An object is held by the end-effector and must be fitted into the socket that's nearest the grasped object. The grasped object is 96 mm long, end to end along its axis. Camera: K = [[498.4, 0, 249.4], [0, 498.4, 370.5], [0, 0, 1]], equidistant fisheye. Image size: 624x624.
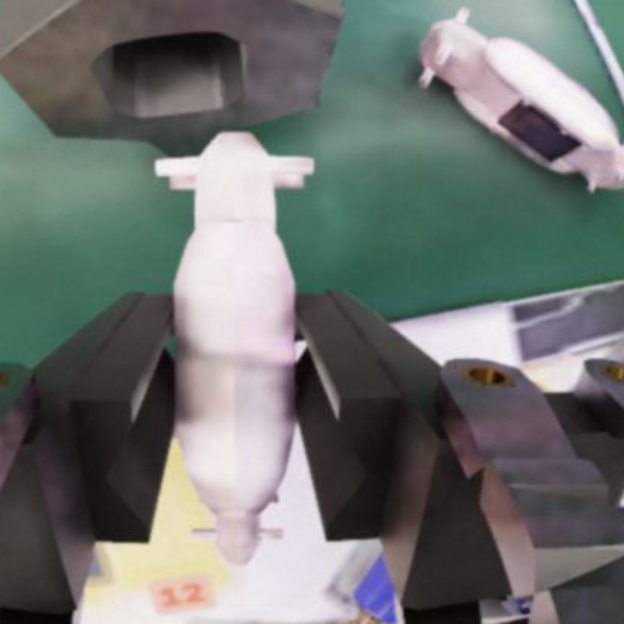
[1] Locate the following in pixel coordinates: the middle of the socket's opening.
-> [173, 79]

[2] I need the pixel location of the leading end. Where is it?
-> [235, 140]

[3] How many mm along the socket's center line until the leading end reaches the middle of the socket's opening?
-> 15.3 mm

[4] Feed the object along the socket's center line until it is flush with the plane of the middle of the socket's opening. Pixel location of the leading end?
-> [229, 80]

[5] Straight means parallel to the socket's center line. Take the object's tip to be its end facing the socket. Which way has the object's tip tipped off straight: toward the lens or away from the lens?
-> Toward the lens, by 10°.

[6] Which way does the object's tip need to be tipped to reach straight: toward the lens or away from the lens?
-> Away from the lens, by 10°.

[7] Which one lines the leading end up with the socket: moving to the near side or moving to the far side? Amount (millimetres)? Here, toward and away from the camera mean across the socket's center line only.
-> near side, 2.8 mm

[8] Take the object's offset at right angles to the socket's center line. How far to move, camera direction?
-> 2.8 mm toward the camera.

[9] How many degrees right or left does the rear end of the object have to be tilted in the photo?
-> 5° right.

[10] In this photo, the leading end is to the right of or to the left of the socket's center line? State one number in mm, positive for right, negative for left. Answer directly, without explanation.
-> 12.3
